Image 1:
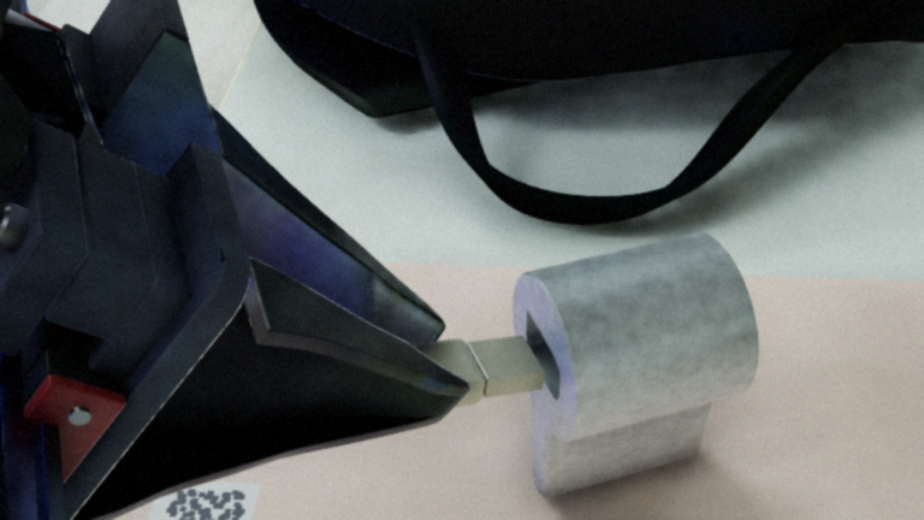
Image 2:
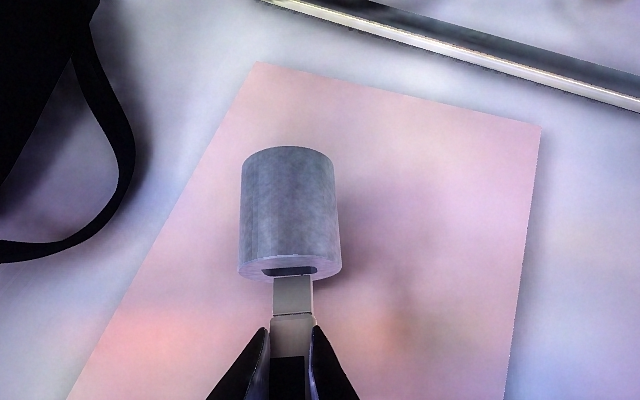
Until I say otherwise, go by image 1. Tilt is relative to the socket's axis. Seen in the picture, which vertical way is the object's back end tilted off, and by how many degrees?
Up, 5.8°
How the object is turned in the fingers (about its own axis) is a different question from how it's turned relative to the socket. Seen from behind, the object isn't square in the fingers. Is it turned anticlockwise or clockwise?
anticlockwise
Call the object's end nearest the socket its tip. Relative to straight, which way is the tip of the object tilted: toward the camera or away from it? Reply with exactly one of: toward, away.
away
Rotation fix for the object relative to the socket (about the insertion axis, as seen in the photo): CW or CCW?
CW
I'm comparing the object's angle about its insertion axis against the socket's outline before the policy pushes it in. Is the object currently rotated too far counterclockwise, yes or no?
Yes.
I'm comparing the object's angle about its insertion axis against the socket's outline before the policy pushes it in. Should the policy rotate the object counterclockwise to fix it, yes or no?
No.
